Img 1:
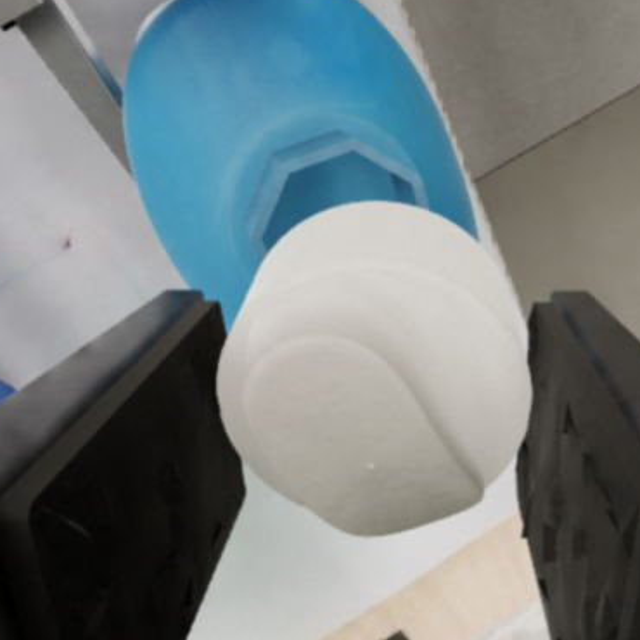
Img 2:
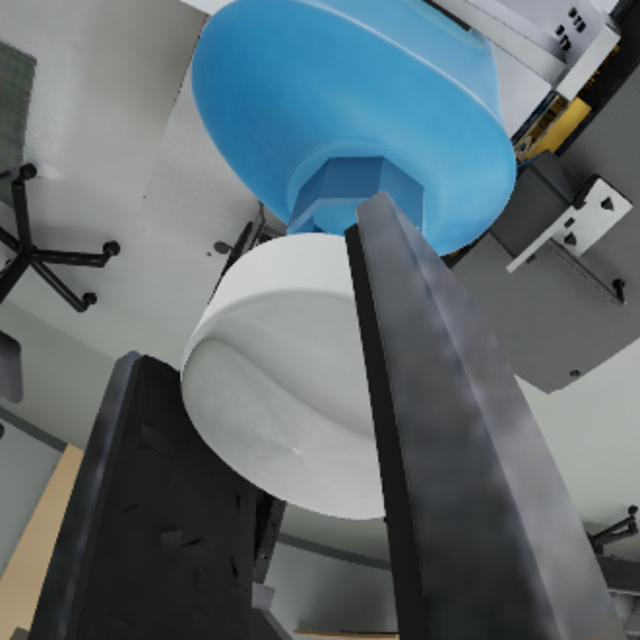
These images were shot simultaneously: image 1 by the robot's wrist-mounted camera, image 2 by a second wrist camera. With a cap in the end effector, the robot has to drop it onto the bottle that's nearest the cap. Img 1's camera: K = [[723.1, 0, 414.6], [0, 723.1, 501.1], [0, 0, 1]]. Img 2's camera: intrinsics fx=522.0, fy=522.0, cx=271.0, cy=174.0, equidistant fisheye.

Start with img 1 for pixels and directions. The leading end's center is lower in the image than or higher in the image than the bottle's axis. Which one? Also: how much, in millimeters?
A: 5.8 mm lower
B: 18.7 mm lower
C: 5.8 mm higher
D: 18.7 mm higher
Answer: A

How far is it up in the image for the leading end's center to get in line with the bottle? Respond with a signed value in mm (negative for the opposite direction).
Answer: 5.8

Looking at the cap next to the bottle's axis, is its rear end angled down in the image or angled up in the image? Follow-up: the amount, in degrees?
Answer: 9.9° down

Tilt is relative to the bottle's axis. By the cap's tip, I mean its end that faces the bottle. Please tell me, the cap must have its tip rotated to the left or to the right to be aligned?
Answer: To the left.

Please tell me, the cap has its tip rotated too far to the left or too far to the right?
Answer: Too far to the right.
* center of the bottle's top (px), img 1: [347, 243]
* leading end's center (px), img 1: [381, 336]
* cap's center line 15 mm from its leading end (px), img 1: [375, 408]
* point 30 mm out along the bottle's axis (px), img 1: [402, 305]
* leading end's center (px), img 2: [316, 328]
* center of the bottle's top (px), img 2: [355, 250]
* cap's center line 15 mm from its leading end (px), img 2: [306, 396]
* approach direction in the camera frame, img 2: [0.25, -0.59, 0.77]
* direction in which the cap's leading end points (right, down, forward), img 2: [0.15, -0.32, 0.93]
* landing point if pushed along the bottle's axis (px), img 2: [339, 228]
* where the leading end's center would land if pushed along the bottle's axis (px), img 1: [345, 285]

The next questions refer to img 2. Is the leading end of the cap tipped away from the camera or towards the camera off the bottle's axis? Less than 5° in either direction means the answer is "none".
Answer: away

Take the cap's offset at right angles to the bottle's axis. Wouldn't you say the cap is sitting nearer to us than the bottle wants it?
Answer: Yes
